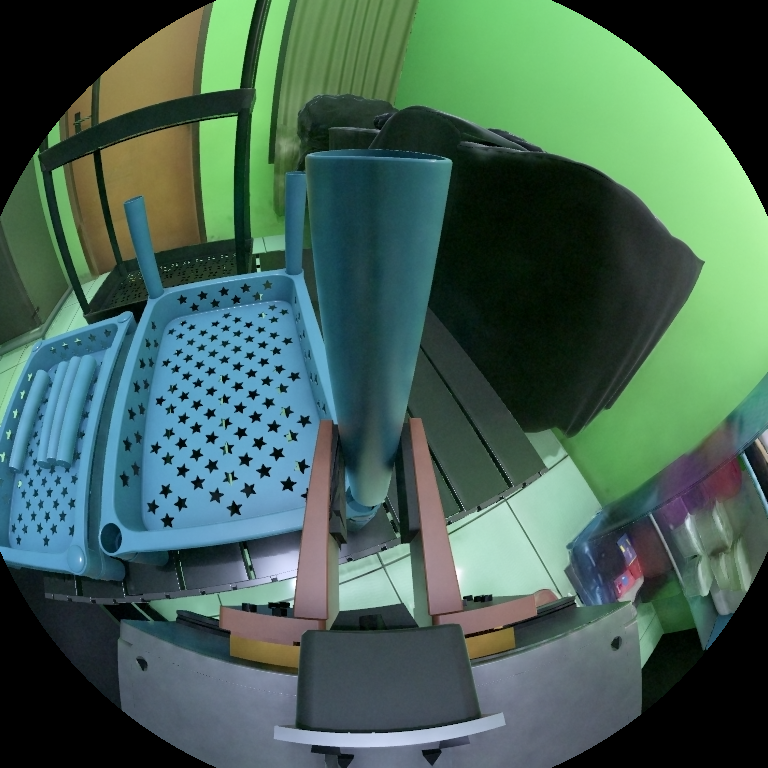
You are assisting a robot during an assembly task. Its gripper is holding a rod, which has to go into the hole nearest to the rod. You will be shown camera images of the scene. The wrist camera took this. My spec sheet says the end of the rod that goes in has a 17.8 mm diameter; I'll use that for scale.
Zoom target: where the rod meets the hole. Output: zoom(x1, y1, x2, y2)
zoom(300, 400, 430, 530)
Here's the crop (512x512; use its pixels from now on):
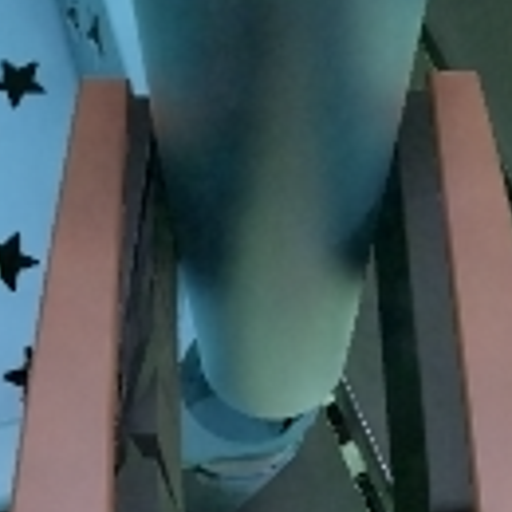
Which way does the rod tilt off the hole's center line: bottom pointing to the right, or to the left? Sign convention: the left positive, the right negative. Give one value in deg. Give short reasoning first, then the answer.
Bottom at (272, 354)
50 mm back along its center line: (275, 156)
If it were straight, that would be at (349, 164)
The difference has a component of 71.9 px to the left
At about 11.83 px/mm, that's 71.9 / 11.83 = 6.1 mm
Its top leans asin(6.1 / 50) = 7° that way, so its bottom points to the right
Answer: -7
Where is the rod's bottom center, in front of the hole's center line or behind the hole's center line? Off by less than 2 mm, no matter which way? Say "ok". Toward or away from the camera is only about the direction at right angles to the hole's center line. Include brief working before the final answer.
Bottom at (272, 354), hole at (245, 379)
Gap along the axis ≈ 28.8 mm
Pushed straight in, it lands at (247, 417)
Its miss has a component of 34.1 px toward the viewer
Scale that way ≈ 6.36 px/mm
Offset = 34.1 / 6.36 = 5.4 mm
Answer: In front
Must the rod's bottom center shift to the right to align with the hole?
No
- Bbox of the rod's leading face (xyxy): [201, 290, 344, 422]
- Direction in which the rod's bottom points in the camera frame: [-0.05, 0.65, 0.76]
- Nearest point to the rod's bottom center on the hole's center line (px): (270, 311)
